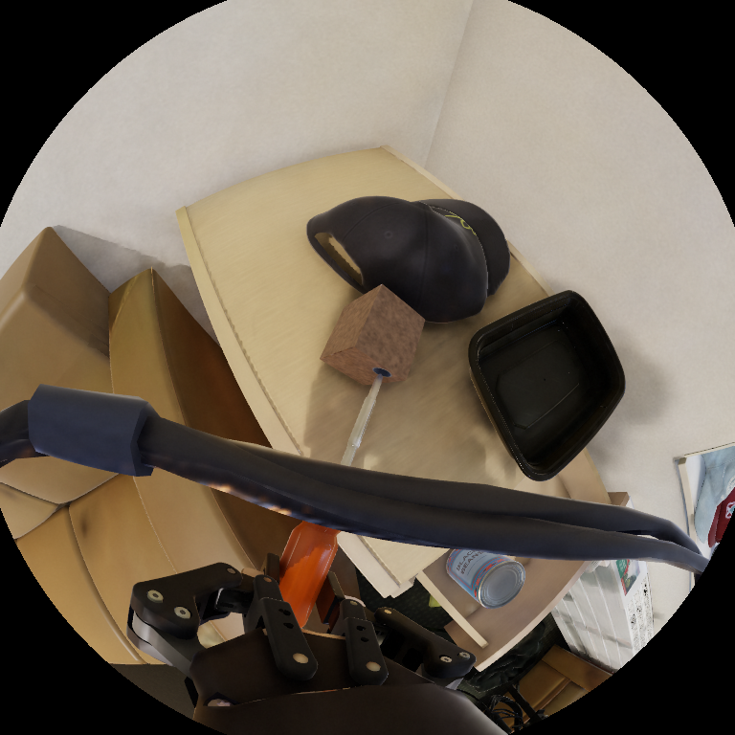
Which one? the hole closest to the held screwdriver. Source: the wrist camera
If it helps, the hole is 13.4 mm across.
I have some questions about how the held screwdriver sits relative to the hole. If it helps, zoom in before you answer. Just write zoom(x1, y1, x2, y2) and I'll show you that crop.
zoom(330, 320, 430, 420)
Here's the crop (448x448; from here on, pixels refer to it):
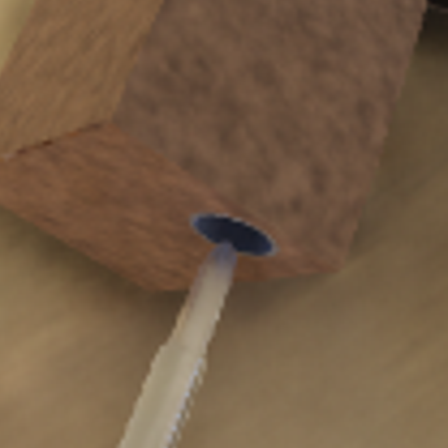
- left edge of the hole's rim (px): (194, 221)
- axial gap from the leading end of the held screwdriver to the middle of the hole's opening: 0.7 mm
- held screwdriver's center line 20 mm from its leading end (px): (187, 346)

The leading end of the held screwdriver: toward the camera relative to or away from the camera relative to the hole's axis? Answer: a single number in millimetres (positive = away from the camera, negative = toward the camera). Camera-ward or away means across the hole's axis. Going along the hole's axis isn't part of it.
1.7
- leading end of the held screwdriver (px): (227, 241)
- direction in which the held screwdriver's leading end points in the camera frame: [0.34, -0.81, 0.48]
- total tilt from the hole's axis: 8°
